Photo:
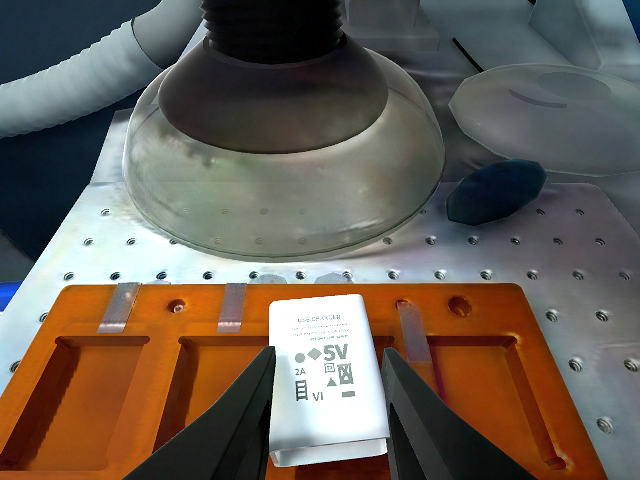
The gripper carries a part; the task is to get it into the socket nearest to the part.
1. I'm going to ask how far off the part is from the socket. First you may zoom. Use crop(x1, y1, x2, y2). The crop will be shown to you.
crop(150, 190, 440, 480)
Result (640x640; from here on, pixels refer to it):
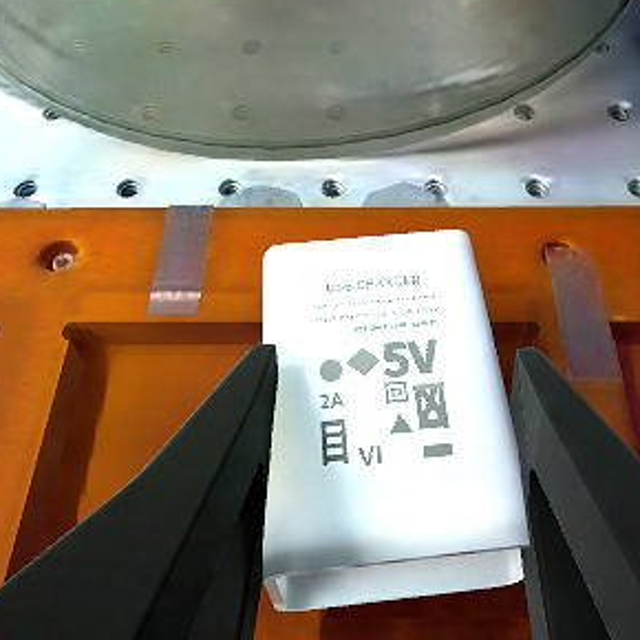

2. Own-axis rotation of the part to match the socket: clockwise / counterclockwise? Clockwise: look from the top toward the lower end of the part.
Clockwise

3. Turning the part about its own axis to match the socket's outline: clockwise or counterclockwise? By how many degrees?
Clockwise, 6°

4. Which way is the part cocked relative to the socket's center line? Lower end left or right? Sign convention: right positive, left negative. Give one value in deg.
0

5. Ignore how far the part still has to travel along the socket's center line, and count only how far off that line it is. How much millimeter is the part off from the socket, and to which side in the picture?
10.3 mm to the left

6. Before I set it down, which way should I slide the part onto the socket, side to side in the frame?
Right

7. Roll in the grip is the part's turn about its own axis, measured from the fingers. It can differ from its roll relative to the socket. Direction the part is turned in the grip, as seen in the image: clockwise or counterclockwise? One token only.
counterclockwise

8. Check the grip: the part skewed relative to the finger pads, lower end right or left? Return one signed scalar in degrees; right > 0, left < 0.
0
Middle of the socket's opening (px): (443, 452)
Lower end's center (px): (381, 432)
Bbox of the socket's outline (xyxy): [322, 320, 583, 620]
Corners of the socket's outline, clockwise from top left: (333, 320), (538, 320), (583, 619), (322, 620)
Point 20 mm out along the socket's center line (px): (452, 408)
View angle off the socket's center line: 18°
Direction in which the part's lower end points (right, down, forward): [-0.01, 0.66, 0.75]
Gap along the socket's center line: 8.3 mm
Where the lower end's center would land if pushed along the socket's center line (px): (381, 449)
